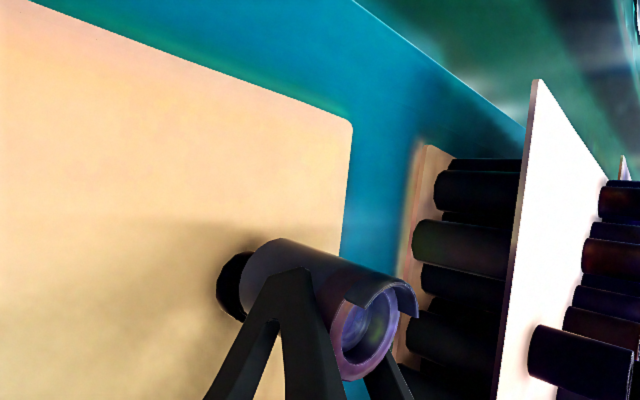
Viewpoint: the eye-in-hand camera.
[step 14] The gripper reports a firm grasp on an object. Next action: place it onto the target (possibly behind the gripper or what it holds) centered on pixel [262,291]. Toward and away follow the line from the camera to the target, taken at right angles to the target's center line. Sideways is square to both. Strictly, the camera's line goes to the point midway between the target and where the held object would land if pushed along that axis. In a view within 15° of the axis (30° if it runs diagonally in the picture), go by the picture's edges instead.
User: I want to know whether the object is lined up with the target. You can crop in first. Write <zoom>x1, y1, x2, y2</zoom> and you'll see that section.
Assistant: <zoom>190, 120, 470, 400</zoom>
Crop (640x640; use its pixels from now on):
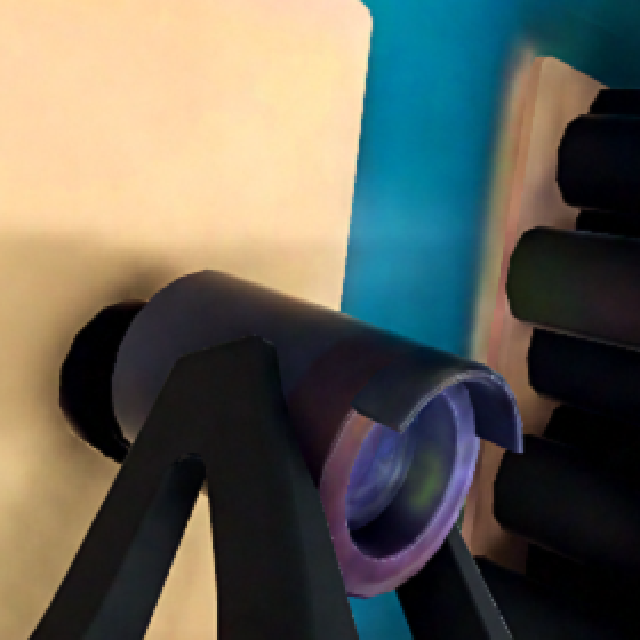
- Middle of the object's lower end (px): [195, 363]
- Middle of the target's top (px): [165, 391]
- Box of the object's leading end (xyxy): [110, 268, 268, 459]
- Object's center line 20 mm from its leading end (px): [279, 407]
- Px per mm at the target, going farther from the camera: 4.9
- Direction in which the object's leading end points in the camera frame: [-0.67, -0.15, 0.72]
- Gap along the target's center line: 1.6 mm
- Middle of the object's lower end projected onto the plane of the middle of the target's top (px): [189, 361]

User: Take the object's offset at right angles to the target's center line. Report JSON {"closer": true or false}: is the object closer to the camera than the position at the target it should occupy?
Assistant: {"closer": false}
